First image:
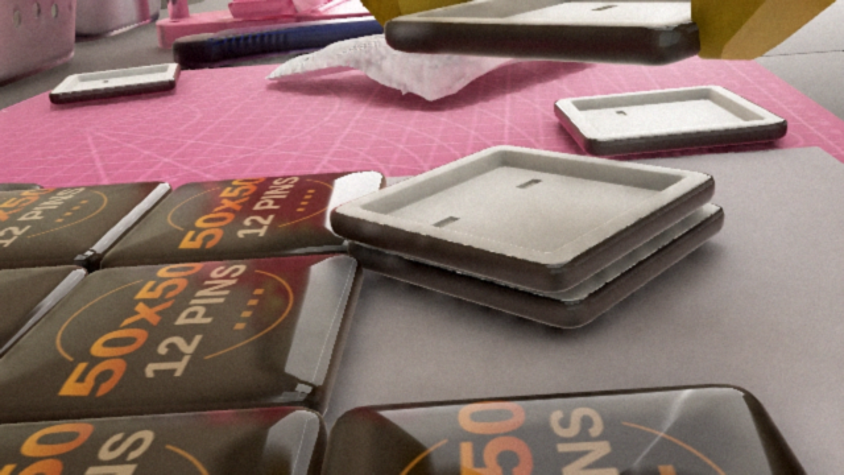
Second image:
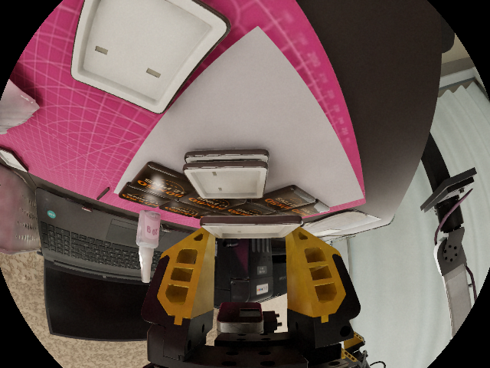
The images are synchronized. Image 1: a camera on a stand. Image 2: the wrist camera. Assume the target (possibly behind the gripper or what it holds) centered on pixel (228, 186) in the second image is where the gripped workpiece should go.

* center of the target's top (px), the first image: (521, 191)
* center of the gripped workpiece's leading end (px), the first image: (603, 40)
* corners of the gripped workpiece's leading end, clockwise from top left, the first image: (392, 60), (564, 16), (815, 19), (667, 78)
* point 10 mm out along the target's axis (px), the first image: (518, 135)
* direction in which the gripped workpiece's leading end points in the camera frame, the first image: [0.09, 0.93, 0.35]
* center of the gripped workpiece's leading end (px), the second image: (250, 223)
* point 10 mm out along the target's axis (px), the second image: (227, 200)
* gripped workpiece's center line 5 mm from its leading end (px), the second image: (250, 231)
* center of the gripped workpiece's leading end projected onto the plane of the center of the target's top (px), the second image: (250, 183)
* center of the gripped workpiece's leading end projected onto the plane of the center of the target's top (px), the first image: (605, 197)
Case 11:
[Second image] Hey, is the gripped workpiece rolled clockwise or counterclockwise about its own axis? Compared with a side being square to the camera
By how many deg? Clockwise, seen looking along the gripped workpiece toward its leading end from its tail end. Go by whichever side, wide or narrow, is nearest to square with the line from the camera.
clockwise, 0.6 deg
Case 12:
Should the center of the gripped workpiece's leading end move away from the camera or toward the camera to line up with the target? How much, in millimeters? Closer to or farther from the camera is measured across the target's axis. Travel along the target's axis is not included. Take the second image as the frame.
away, 4.7 mm
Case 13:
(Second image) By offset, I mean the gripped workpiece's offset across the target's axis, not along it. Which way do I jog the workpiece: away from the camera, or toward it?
away
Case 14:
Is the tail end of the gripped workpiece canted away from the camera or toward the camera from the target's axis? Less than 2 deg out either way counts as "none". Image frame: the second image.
none
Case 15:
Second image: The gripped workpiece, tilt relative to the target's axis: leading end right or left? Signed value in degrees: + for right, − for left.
0.1
